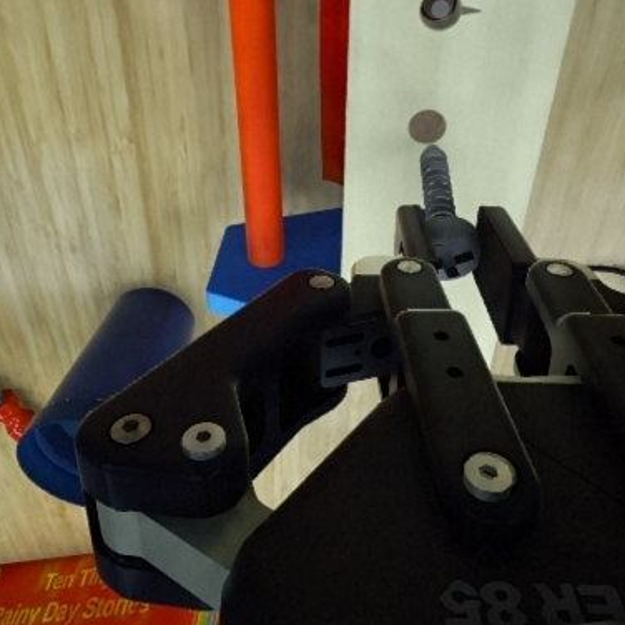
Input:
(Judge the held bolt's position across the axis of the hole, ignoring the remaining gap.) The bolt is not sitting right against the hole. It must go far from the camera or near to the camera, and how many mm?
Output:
Near to the camera, by 4 mm.
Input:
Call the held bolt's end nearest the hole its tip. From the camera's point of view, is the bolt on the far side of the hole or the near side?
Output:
The far side
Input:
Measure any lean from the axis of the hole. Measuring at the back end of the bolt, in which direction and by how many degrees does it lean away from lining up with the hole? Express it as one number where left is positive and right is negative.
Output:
+2°
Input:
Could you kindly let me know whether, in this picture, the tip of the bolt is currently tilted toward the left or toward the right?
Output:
The tip is tilted toward the right.
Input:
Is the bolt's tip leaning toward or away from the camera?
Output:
It's leaning toward the camera.
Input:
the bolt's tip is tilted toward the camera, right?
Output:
yes
